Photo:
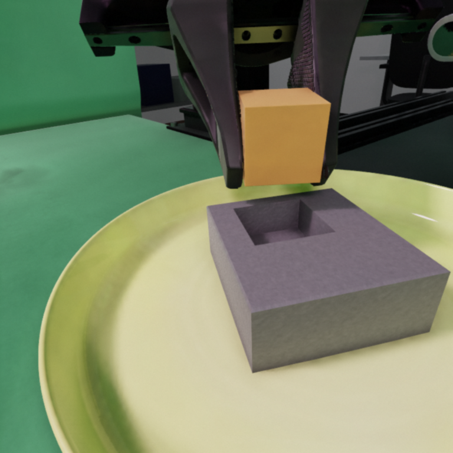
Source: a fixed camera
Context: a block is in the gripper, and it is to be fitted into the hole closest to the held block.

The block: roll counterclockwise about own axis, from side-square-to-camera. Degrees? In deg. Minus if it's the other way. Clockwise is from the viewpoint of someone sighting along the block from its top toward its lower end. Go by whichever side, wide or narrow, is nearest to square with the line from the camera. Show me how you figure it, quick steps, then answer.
Across its lower end, its midline runs from [241, 171] to [309, 167]
Square to the camera, that would run from [241, 168] to [311, 170]
So it's rolled about 12° counterclockwise
Answer: +12
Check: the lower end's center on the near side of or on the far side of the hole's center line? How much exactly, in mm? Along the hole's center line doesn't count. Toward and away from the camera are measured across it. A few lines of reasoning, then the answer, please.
Lower end at [275, 169], hole at [280, 219]
Gap along the axis ≈ 14.3 mm
Pushed straight in, it lands at [274, 200]
Its miss has a component of 19.1 px to the far side
Scale that way ≈ 1.03 px/mm
Offset = 19.1 / 1.03 = 18.5 mm
Answer: 18.5 mm to the far side
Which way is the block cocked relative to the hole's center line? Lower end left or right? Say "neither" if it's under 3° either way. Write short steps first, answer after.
Lower end at [275, 169]
20 mm back along its center line: [278, 122]
If it were straight, that would be at [276, 121]
The difference has a component of 1.5 px right
At about 2.55 px/mm, that's 1.5 / 2.55 = 0.6 mm
Its top leans asin(0.6 / 20) = 2° that way, so its lower end points left
Answer: neither
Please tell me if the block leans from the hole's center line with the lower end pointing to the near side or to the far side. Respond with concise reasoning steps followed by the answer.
If it were straight, the block would be seen about 71° from end-on
It's seen about 67° from end-on
Its top leans 71 - 67 = 4° to the near side, so its lower end points to the far side
Answer: Far side
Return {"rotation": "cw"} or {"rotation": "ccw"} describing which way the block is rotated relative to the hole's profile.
{"rotation": "cw"}
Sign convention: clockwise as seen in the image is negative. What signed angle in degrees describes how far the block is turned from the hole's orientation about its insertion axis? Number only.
-10
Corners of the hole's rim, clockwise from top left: [233, 208], [299, 198], [335, 231], [254, 245]
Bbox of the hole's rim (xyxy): [233, 198, 335, 245]
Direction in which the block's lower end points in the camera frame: [0.03, 0.84, 0.54]
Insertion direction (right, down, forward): [0.05, 0.88, 0.48]
